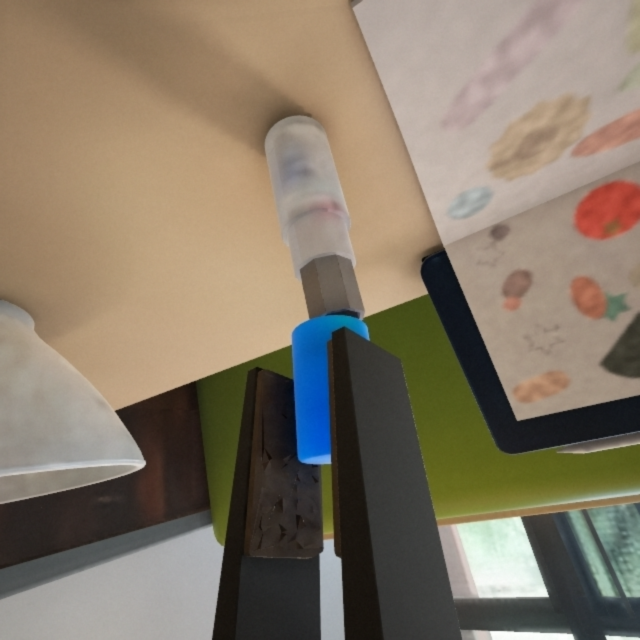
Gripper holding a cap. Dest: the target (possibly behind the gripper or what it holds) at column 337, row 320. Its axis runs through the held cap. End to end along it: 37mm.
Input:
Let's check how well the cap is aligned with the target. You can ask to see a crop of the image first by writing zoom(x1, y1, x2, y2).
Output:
zoom(270, 260, 400, 390)
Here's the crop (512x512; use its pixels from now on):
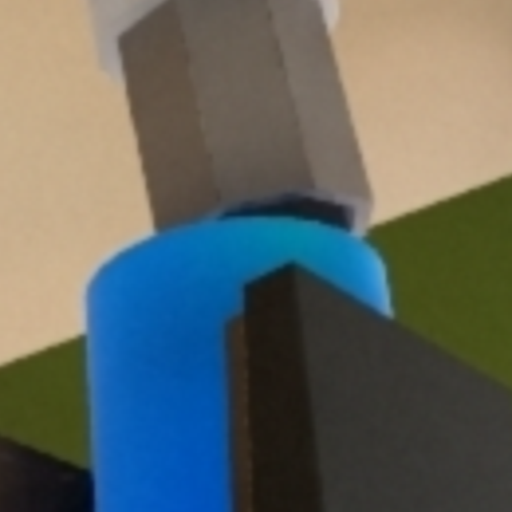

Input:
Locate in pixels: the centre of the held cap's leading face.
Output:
(234, 288)

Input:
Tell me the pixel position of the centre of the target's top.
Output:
(266, 239)

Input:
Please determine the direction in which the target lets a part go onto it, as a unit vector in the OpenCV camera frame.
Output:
[-0.20, -0.91, 0.37]

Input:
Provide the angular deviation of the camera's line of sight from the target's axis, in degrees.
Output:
69

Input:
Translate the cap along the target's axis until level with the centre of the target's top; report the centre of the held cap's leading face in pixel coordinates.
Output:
(223, 241)

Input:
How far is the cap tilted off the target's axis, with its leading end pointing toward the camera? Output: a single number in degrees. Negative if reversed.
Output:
-7

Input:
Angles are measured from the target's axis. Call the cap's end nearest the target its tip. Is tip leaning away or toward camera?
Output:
away

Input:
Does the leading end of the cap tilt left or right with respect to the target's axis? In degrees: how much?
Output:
6 degrees right

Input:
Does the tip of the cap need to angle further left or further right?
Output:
Further left

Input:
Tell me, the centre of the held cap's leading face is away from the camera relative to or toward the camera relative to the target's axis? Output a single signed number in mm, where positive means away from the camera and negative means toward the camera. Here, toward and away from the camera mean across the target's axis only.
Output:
-1.8

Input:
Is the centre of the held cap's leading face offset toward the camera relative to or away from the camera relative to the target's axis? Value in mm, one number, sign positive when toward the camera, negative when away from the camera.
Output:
+1.8
